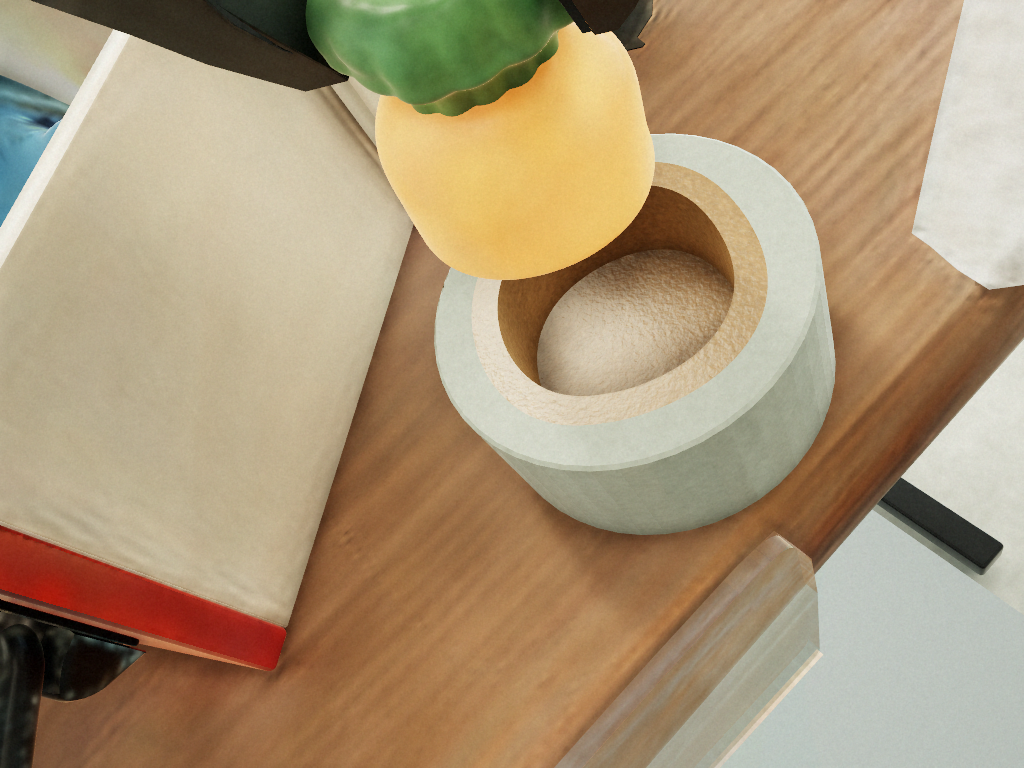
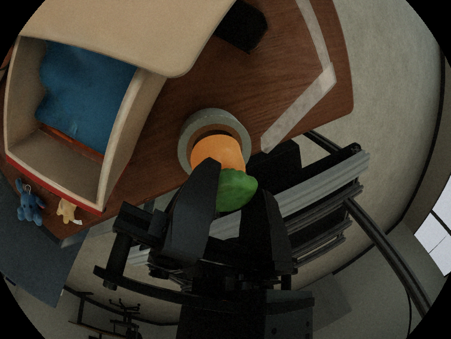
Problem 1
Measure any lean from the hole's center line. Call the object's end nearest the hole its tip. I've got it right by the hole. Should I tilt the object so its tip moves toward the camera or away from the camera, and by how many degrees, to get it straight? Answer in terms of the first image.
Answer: Tip toward the camera, 8°

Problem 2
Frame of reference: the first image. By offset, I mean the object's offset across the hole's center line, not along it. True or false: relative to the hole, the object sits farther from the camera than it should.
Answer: True

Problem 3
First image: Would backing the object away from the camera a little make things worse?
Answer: Yes

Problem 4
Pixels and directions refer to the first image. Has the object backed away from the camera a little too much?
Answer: Yes

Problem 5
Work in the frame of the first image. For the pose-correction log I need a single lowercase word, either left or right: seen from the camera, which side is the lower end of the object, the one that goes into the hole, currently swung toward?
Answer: left

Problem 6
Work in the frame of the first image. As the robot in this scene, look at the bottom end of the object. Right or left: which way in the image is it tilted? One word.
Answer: left

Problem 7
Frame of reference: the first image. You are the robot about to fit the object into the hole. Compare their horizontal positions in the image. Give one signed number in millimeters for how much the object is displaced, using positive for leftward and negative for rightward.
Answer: +2.5 mm

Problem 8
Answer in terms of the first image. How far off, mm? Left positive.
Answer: 2.5 mm

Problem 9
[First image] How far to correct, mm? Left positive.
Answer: -2.5 mm
